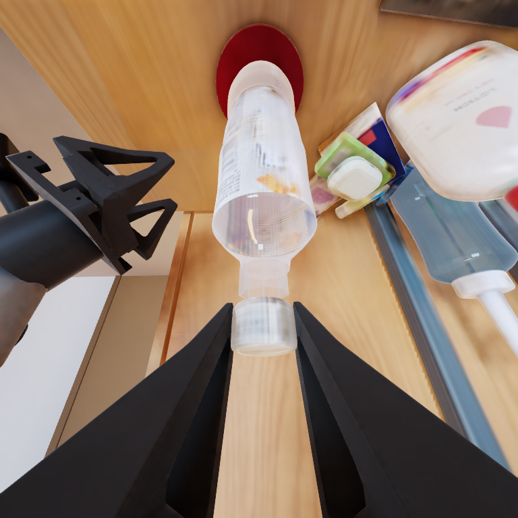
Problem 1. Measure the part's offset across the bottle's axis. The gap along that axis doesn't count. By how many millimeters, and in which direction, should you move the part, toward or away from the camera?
5 mm toward the camera
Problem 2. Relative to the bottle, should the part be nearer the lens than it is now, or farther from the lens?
Nearer
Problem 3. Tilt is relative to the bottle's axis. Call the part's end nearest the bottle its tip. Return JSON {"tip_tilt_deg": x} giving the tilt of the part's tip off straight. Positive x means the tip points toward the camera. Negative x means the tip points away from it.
{"tip_tilt_deg": -8}
